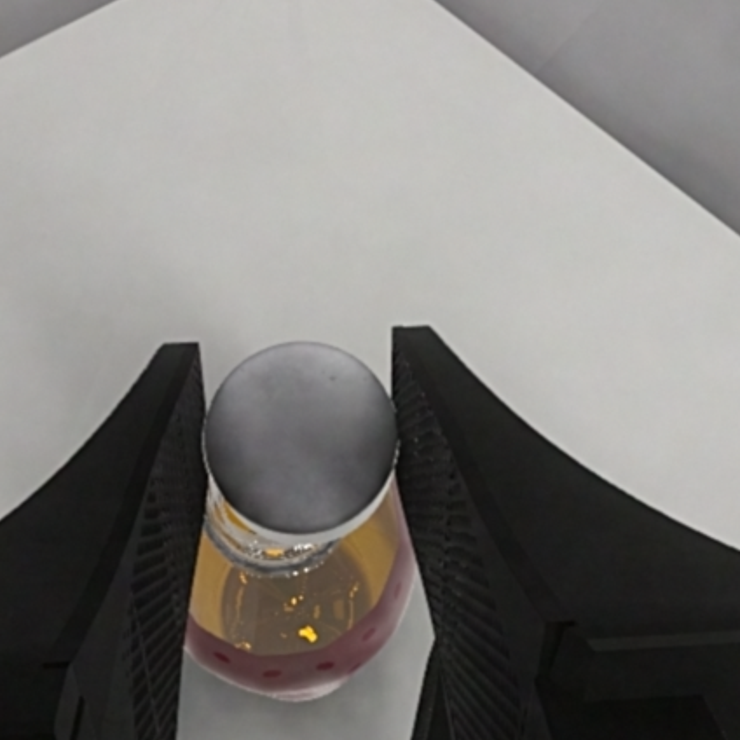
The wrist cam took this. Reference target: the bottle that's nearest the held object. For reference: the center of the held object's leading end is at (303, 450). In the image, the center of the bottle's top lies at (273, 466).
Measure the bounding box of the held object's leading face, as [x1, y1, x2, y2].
[213, 365, 393, 545]

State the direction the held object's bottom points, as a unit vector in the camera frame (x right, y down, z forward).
[0.03, 0.47, 0.88]

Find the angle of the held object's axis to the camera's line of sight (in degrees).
14

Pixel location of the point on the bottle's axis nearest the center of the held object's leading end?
(271, 457)

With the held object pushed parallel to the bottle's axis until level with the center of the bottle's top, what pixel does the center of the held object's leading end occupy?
(304, 459)

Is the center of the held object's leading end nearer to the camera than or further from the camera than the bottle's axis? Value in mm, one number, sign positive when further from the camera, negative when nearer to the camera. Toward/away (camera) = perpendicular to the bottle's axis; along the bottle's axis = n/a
+1

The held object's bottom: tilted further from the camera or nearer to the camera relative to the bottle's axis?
further

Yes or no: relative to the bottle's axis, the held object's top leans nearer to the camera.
yes
